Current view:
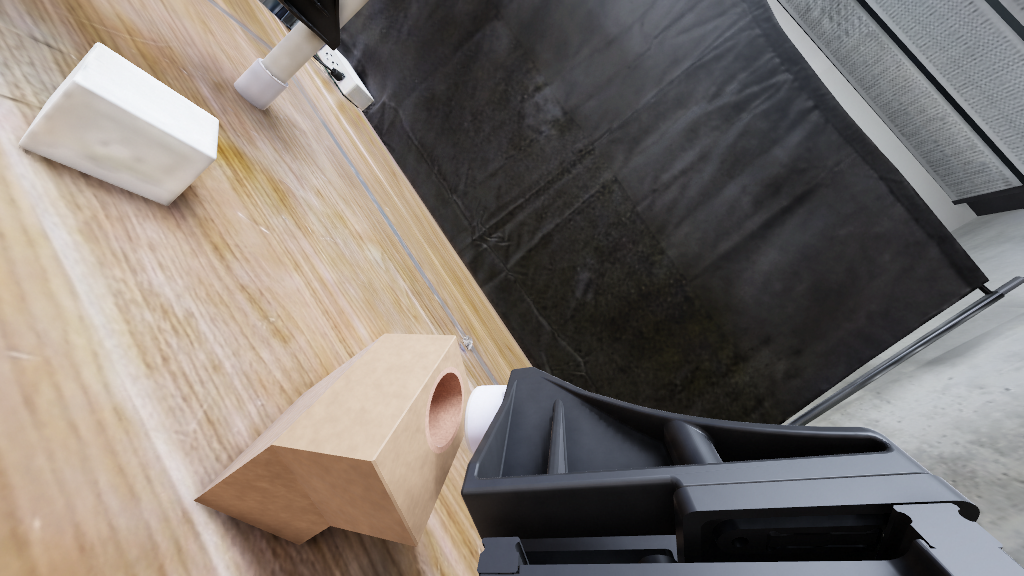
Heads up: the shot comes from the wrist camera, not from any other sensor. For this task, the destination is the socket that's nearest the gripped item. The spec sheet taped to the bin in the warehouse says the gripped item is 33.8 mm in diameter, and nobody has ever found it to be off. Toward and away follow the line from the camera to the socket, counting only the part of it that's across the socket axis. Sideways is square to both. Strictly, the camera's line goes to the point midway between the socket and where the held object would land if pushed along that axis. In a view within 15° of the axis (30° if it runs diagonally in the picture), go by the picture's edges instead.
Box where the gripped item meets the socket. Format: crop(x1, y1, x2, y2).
crop(390, 340, 540, 490)
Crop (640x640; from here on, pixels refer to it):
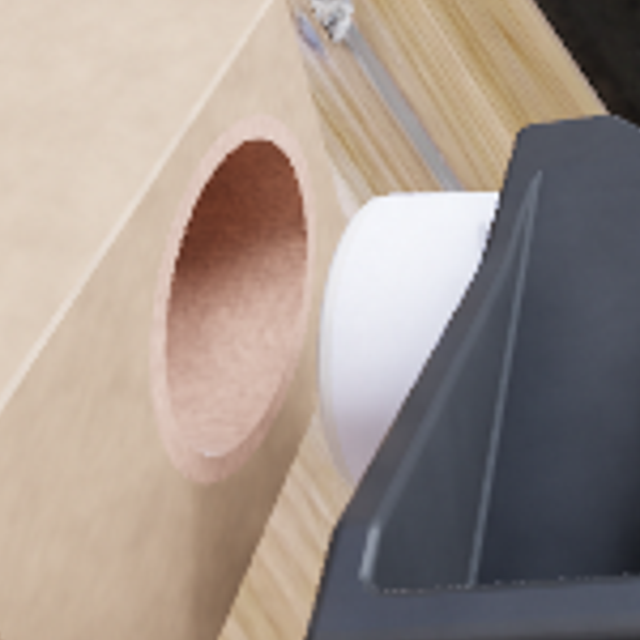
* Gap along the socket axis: 18.8 mm
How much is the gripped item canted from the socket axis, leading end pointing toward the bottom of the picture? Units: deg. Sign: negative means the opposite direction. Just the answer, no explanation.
+5
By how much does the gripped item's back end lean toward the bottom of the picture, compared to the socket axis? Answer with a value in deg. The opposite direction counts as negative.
-5
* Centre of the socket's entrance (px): (243, 290)
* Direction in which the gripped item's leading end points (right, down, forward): [-0.94, 0.12, 0.31]
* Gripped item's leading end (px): (378, 341)
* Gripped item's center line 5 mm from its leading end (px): (416, 341)
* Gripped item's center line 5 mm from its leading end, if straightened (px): (417, 345)
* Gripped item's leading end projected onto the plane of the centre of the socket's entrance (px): (239, 326)
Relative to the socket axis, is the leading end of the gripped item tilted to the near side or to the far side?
Far side
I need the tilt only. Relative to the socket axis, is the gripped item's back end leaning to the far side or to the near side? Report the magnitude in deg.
5° to the near side
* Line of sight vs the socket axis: 64°
